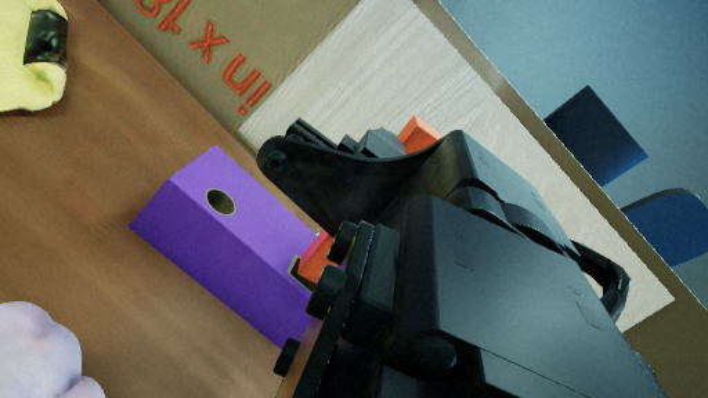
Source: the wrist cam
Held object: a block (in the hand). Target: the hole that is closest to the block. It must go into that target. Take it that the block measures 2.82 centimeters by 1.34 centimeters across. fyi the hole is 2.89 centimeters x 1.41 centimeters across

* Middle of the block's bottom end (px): (323, 278)
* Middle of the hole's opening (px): (315, 283)
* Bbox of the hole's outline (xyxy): [289, 256, 339, 311]
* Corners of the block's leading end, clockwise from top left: (300, 256), (347, 283), (347, 301), (296, 274)
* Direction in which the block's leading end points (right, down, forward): [-0.58, 0.71, 0.40]
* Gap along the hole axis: 5 mm
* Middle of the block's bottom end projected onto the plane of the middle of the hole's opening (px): (316, 284)
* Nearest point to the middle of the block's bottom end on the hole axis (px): (323, 278)

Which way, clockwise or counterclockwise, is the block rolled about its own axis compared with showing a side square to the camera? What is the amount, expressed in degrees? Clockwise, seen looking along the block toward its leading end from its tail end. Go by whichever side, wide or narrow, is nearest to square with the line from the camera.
21.1 degrees counterclockwise

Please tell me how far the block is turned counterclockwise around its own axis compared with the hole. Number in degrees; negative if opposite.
7.5

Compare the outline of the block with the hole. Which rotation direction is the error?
Counterclockwise

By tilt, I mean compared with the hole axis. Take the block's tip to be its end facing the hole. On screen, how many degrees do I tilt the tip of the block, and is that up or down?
9.2°, up

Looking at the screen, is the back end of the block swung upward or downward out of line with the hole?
upward
